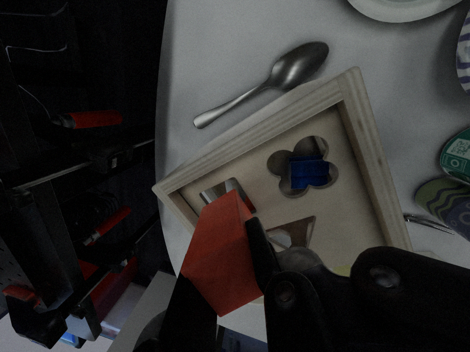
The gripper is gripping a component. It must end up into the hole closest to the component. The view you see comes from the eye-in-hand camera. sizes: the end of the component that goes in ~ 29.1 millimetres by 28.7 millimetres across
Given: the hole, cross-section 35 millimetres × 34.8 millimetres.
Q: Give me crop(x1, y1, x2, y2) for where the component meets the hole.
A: crop(100, 120, 330, 350)
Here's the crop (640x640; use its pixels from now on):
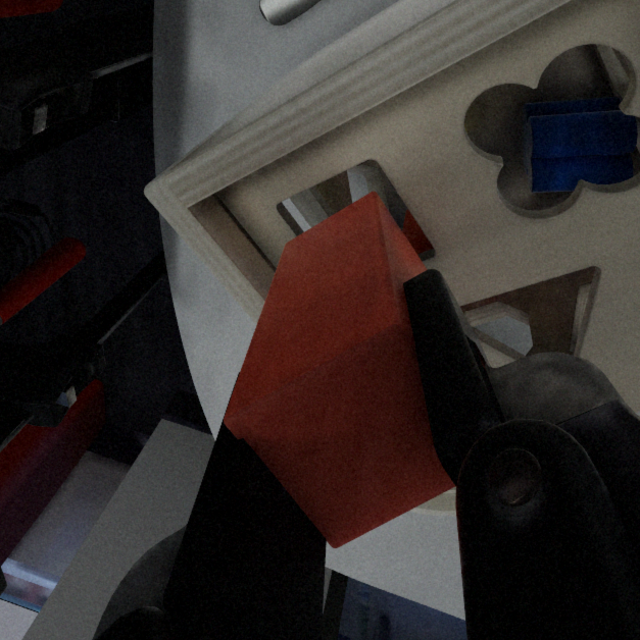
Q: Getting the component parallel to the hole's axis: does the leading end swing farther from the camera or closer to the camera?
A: Closer
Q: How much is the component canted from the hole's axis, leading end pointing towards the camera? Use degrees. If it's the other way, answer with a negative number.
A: -16
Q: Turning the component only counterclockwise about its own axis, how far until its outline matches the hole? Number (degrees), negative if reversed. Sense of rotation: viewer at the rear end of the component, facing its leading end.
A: -1
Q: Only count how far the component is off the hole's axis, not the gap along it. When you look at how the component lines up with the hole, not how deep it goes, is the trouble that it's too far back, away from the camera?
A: Yes
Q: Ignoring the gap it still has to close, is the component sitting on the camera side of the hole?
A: No
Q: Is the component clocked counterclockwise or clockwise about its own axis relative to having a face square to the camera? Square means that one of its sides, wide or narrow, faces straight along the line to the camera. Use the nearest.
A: Counterclockwise
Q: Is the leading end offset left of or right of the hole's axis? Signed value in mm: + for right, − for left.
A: 3.2
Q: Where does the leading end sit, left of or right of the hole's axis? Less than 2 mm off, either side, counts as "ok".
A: Right
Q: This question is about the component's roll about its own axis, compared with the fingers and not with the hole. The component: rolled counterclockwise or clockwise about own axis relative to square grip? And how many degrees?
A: Counterclockwise, 2 deg
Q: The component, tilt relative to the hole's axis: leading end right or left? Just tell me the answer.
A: Left
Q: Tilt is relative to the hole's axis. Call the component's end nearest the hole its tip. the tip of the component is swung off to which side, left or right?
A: left
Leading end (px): (357, 258)
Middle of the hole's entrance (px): (355, 230)
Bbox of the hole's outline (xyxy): [273, 156, 438, 292]
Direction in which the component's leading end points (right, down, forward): [-0.05, -0.23, 0.97]
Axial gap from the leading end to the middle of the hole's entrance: 7.8 mm
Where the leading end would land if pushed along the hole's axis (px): (363, 240)
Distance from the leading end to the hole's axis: 4.1 mm
